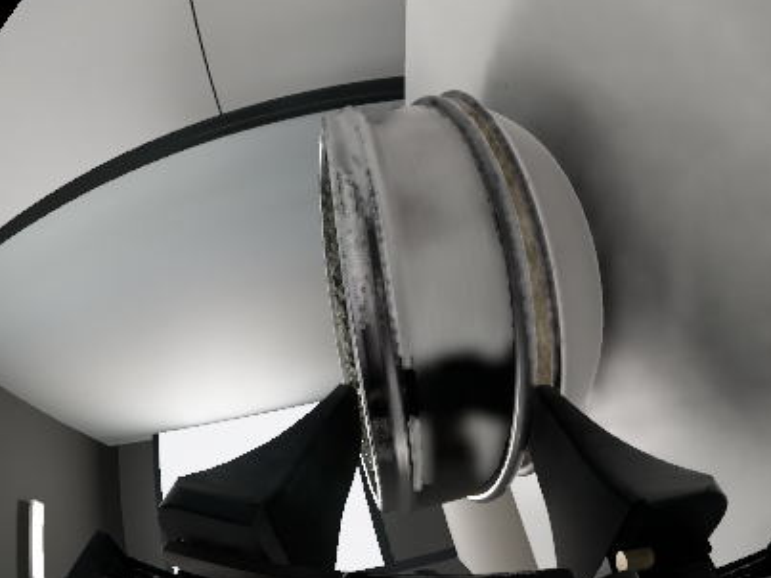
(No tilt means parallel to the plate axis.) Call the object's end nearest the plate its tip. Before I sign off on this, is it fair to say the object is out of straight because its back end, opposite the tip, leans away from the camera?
No

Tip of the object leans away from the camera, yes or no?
Yes

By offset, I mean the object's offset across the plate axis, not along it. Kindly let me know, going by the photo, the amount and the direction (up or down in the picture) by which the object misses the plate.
Down, 4.1 mm

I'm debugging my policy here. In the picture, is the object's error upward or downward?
Downward

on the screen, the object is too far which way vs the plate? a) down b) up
a

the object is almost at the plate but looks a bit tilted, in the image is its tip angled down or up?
its tip is angled down.

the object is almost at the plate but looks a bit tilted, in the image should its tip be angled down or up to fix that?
its tip should be angled up.

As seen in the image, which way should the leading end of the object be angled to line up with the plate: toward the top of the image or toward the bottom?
top
